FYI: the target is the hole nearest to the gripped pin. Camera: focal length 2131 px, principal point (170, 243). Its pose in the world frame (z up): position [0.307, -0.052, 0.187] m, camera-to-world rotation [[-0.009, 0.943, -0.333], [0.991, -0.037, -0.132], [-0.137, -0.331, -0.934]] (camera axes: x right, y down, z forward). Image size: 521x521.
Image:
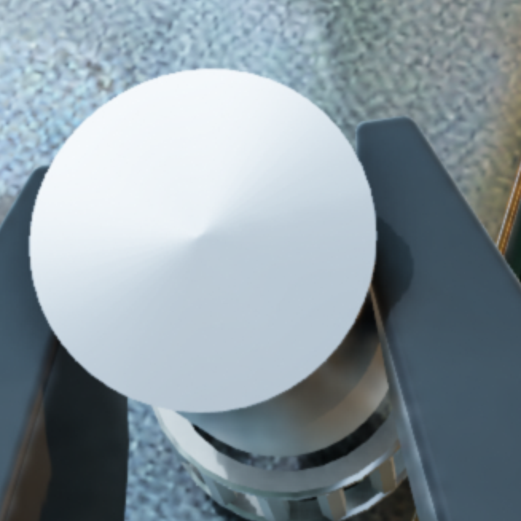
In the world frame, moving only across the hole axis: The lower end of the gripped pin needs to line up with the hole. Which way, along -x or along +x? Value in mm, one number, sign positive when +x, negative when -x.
-0.3
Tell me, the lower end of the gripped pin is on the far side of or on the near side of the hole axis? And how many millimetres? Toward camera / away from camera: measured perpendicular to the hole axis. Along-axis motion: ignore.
Near side, 0.3 mm
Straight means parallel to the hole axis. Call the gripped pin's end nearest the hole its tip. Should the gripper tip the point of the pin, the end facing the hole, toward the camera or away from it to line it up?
Toward the camera
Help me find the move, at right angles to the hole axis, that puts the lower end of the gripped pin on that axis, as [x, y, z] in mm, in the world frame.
[-0.3, 0.0, 0.0]
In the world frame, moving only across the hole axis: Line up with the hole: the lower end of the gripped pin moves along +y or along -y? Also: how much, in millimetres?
0.0 mm
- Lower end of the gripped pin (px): (280, 337)
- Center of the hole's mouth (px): (286, 354)
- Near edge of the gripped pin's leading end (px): (316, 451)
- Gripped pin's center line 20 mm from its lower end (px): (251, 300)
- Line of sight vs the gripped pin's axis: 10 degrees
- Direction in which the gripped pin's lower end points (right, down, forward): [0.16, 0.18, 0.97]
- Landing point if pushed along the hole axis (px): (286, 357)
